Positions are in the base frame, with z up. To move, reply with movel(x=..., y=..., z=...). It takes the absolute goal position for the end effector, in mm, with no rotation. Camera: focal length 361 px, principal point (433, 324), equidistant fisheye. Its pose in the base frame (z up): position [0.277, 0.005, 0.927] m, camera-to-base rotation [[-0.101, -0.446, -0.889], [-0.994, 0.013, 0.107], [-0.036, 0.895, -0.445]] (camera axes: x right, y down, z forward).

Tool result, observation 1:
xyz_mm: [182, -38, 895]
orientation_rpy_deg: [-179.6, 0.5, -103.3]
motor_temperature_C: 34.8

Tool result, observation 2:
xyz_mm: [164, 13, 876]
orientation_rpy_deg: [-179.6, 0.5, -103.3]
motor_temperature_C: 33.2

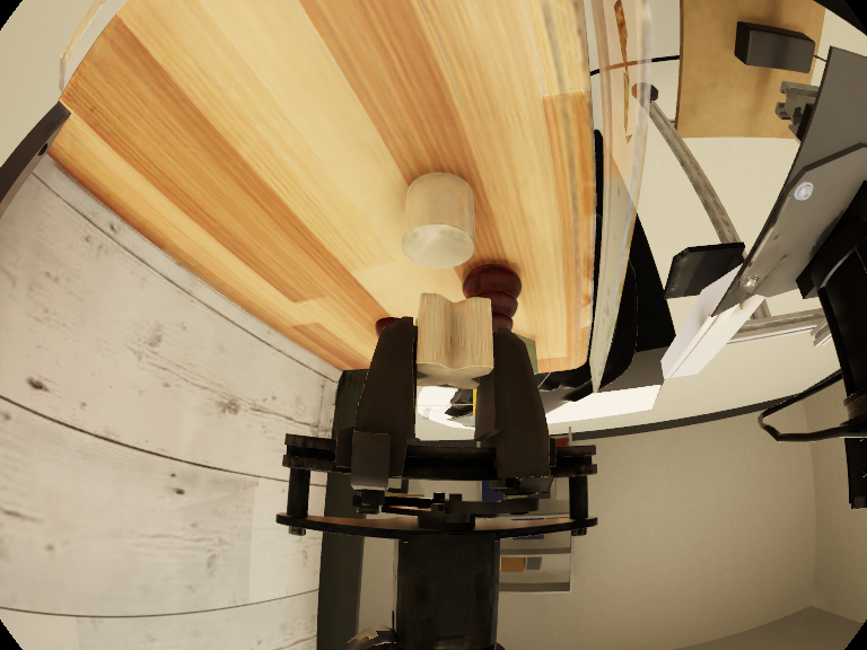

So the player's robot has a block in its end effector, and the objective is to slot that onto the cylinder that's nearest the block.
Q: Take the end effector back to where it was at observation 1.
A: movel(x=182, y=-38, z=895)

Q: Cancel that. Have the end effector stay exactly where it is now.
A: movel(x=164, y=13, z=876)

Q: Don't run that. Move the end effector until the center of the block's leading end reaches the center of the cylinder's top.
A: movel(x=168, y=18, z=850)
